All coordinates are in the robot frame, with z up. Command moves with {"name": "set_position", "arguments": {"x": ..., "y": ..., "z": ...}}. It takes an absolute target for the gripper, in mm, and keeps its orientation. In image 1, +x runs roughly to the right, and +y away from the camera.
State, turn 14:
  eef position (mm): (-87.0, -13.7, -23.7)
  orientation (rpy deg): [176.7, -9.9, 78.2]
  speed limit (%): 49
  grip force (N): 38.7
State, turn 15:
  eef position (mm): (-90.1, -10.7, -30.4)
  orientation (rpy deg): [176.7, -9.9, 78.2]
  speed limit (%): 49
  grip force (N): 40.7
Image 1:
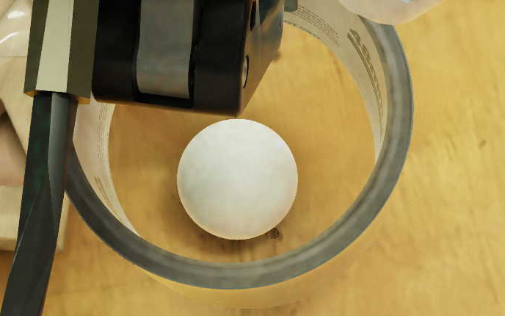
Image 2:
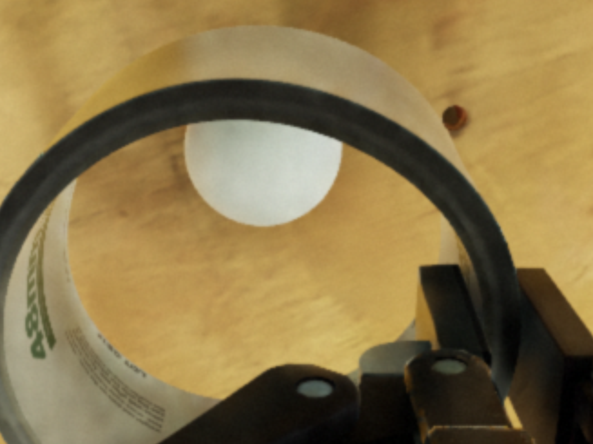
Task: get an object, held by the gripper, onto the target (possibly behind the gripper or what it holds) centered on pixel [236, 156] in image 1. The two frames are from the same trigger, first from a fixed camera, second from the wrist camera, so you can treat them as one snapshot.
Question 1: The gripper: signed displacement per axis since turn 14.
(-3.1, 3.0, -6.7)

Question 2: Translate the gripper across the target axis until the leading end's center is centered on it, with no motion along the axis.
{"name": "set_position", "arguments": {"x": -91.0, "y": -0.7, "z": -30.4}}
